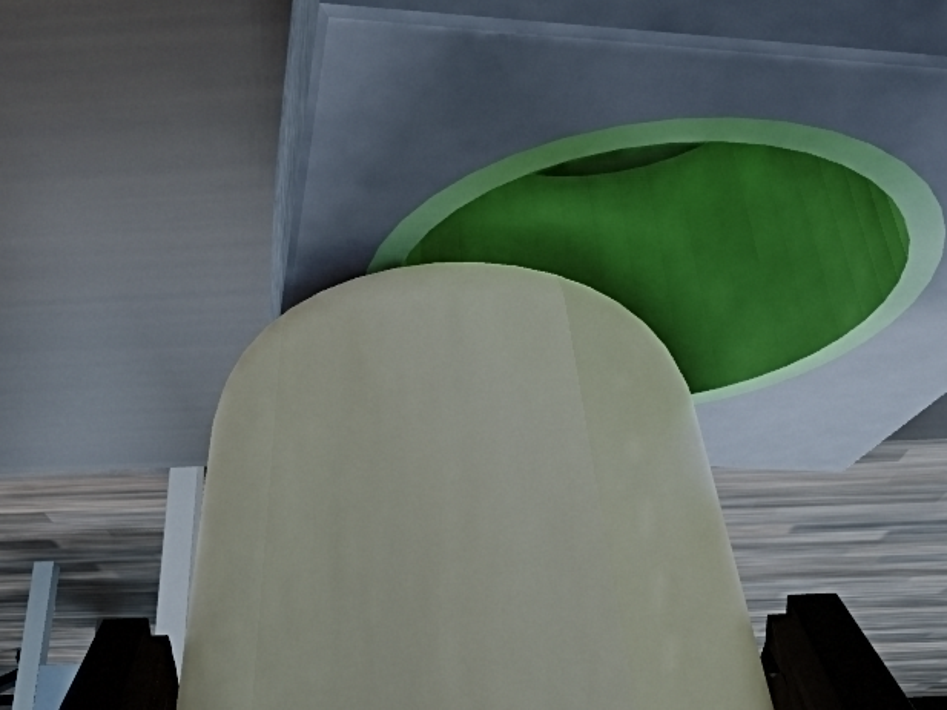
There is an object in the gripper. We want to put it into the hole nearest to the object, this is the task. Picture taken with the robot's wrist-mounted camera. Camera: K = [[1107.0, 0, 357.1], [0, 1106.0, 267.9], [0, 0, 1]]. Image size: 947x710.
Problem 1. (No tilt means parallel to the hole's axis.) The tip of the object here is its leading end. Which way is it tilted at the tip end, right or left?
left
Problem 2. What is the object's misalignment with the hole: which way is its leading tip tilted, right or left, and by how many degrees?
Left, 2 degrees
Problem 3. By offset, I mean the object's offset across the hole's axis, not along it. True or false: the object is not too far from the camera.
False
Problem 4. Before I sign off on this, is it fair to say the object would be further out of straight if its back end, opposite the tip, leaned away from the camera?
No
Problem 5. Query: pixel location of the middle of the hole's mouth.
[640, 297]
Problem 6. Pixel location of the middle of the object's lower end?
[449, 418]
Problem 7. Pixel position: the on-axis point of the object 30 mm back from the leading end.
[465, 684]
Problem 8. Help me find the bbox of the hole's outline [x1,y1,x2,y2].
[391, 142, 908, 403]
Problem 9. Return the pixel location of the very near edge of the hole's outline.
[647, 144]
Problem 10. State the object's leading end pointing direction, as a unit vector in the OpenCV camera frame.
[0.01, -0.70, 0.72]
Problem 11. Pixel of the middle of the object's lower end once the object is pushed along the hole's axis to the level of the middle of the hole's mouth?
[445, 354]
